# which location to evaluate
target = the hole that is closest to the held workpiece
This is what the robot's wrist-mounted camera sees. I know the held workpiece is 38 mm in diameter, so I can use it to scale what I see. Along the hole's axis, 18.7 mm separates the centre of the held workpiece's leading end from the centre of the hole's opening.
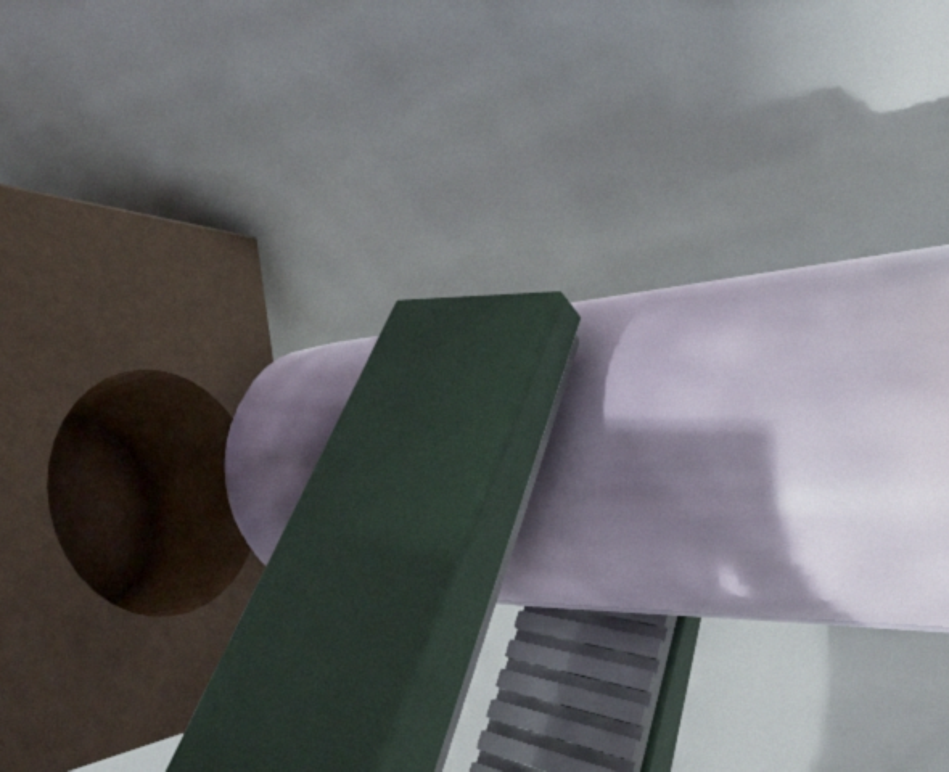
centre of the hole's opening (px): (164, 489)
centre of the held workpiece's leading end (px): (304, 467)
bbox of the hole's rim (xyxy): [46, 370, 258, 616]
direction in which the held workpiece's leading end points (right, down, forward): [-0.81, 0.08, 0.58]
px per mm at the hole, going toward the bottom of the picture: 6.4
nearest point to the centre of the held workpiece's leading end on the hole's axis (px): (242, 469)
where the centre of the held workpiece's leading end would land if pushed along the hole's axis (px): (226, 486)
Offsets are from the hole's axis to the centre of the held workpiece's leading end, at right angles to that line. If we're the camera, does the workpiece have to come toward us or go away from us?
toward us
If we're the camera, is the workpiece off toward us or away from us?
away from us
